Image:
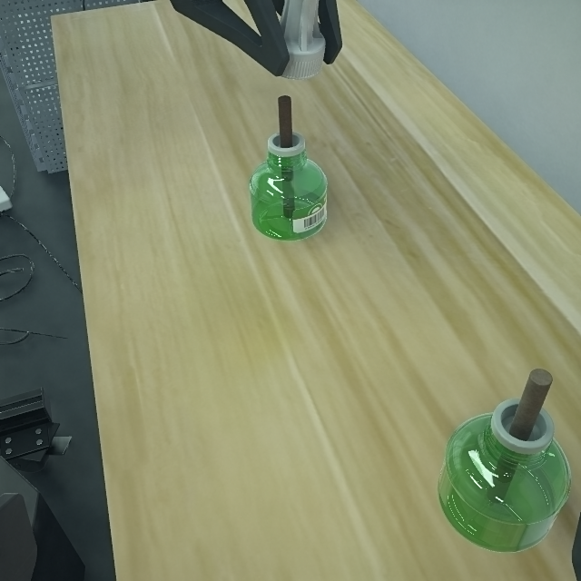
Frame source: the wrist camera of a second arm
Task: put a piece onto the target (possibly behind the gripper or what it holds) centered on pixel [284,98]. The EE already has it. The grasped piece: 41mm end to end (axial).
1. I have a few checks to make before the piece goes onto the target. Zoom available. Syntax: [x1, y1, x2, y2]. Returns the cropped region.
[190, 0, 340, 150]
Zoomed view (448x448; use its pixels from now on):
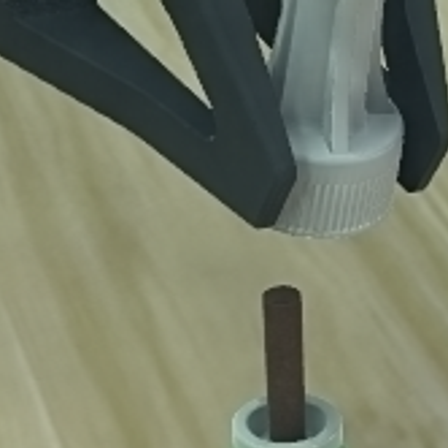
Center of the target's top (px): (281, 294)
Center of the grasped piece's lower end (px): (307, 189)
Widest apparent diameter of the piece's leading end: 174 px
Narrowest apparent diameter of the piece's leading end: 95 px
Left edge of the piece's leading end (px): (220, 180)
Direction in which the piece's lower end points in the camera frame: [-0.12, 0.63, 0.77]
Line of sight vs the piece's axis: 59 deg
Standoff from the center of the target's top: 23.5 mm
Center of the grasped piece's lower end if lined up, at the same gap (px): (276, 167)
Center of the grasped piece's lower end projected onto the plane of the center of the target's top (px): (311, 317)
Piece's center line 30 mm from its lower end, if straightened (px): (302, 5)
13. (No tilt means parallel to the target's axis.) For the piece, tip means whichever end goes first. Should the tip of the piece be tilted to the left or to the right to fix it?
The tip should be tilted to the right.
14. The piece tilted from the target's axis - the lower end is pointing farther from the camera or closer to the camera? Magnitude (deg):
Farther, 6 deg
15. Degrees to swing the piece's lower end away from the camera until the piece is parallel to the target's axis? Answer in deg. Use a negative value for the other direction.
-6
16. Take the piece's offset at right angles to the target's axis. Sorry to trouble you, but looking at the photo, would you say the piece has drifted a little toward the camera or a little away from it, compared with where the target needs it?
toward
